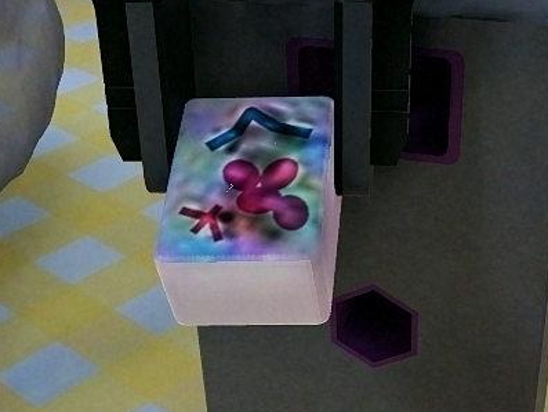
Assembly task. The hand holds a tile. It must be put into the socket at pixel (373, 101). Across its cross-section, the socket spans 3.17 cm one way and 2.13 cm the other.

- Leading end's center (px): [267, 131]
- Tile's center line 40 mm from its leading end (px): [241, 284]
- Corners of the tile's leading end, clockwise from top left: [184, 95], [335, 91], [345, 166], [204, 167]
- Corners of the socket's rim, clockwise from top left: [297, 44], [452, 58], [447, 157], [301, 140]
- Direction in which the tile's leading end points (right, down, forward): [0.08, -0.80, 0.59]
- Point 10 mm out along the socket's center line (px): [360, 122]
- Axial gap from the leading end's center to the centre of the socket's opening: 9.3 mm
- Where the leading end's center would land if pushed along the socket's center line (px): [281, 113]
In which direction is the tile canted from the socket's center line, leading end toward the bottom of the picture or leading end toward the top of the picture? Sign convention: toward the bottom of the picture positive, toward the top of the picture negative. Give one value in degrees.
-17.4
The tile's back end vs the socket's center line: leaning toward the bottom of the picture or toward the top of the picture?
Down
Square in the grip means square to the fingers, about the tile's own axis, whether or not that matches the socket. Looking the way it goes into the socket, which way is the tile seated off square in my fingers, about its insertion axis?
Counterclockwise
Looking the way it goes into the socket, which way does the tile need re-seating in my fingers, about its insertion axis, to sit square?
Clockwise
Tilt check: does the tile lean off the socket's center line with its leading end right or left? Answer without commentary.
Left
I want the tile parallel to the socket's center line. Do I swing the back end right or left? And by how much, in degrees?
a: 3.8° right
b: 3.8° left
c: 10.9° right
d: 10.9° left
d
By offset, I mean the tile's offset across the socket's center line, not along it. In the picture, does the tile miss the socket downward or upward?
It misses downward in the picture.
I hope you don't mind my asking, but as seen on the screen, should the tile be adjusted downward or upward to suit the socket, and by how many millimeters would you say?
Upward, 5.1 mm
